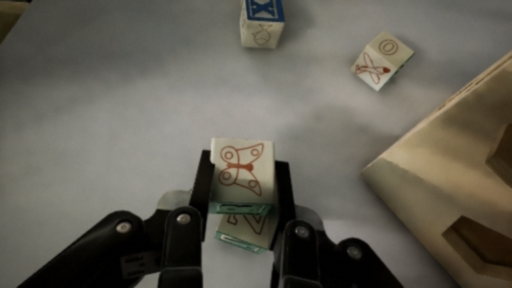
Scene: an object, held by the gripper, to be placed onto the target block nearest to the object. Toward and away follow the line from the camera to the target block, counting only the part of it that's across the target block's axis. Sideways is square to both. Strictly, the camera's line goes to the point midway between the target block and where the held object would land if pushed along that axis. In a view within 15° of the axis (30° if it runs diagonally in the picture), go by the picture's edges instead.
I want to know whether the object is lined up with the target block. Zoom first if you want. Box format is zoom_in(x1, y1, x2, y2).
zoom_in(150, 108, 330, 288)
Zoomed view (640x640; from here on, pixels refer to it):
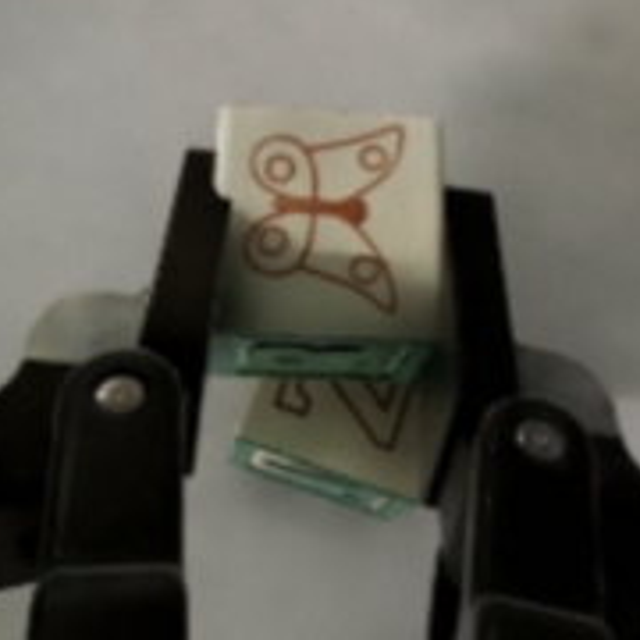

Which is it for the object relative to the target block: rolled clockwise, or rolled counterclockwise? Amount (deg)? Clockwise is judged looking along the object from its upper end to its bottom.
18° counterclockwise

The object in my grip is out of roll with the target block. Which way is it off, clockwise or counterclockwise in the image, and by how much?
Counterclockwise, by 18°.

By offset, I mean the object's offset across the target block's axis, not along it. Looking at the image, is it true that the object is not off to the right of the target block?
Yes

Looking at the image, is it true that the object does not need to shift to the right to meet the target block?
No

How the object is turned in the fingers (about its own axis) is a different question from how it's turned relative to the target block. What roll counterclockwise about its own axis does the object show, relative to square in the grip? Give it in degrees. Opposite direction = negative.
5

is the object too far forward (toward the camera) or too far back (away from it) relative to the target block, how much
too far back, 8.5 mm

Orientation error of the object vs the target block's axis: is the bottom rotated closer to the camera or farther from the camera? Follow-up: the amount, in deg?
2° farther

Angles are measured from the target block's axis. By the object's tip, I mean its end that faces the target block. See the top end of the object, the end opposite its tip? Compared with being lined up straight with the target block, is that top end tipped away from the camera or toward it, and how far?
Toward the camera, 2 degrees.

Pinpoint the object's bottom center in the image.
x=311, y=280

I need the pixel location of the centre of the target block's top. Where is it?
x=359, y=372

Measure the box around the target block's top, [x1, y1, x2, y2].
[230, 249, 477, 506]

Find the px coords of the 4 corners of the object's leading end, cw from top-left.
x=219, y=180, x=407, y=190, x=408, y=384, x=206, y=378

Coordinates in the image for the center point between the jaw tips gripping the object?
x=330, y=224

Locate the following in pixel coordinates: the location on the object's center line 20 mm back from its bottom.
x=325, y=241

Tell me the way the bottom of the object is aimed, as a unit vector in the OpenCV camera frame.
[-0.15, 0.39, 0.91]

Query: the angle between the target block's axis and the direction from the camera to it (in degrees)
14

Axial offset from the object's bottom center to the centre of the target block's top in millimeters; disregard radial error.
Can't tell exactly when looking along the axis: about 2 to 19 mm. A look from the side would help.

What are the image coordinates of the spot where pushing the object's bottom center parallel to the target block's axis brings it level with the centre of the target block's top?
x=308, y=290

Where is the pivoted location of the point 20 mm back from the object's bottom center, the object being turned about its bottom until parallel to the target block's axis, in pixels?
x=325, y=236

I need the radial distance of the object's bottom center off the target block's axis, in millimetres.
15.0
